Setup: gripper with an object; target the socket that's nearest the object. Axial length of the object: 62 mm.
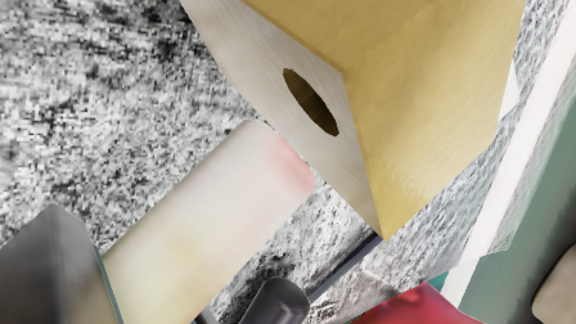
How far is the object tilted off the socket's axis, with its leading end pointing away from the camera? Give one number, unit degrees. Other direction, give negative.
1
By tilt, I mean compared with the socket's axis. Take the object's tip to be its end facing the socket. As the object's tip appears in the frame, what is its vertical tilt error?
Tip tilted up
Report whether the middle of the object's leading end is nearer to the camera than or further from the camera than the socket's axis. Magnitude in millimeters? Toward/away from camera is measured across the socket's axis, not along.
nearer, 15 mm
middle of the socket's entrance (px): x=309, y=102
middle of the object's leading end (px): x=285, y=148
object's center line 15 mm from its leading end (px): x=198, y=236
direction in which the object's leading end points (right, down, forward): [0.70, -0.68, 0.23]
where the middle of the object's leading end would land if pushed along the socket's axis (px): x=344, y=100
